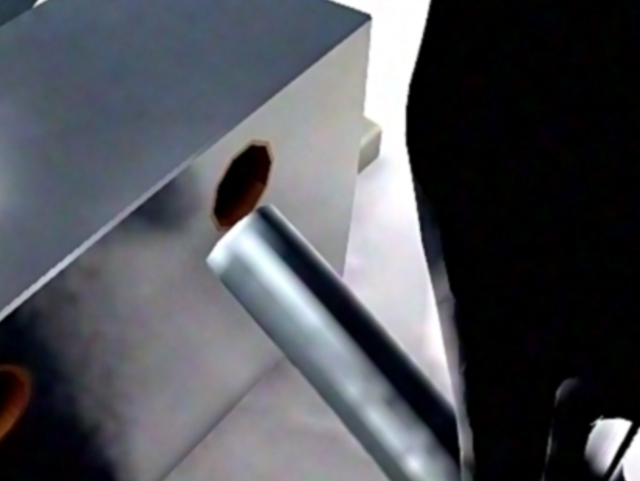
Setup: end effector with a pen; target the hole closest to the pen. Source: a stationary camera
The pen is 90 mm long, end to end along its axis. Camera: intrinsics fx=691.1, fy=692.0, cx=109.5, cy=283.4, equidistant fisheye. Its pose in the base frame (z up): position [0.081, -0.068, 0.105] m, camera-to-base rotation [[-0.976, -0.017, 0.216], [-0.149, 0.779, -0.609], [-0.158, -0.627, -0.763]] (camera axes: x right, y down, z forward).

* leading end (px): [239, 235]
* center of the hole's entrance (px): [243, 186]
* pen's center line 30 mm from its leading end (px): [427, 451]
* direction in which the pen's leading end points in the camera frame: [-0.61, -0.73, 0.30]
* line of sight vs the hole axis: 62°
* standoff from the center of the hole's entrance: 5.3 mm
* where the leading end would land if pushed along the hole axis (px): [202, 213]
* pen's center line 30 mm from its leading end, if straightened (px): [487, 388]
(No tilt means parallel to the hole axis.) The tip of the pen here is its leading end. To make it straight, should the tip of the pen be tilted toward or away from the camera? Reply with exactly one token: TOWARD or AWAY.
AWAY
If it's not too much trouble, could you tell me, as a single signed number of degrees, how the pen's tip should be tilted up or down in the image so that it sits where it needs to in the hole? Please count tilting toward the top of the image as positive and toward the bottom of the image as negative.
-17°
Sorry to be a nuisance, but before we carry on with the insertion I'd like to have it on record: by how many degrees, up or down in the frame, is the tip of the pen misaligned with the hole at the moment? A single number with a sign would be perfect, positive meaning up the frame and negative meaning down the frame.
+17°
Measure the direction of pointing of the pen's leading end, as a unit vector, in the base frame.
[0.67, -0.66, 0.33]
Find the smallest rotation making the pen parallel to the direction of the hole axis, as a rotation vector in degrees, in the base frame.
[12, 15, 7]
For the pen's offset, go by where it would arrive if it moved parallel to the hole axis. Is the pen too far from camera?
No
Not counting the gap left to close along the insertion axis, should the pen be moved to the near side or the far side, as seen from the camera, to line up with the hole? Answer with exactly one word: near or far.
far
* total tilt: 21°
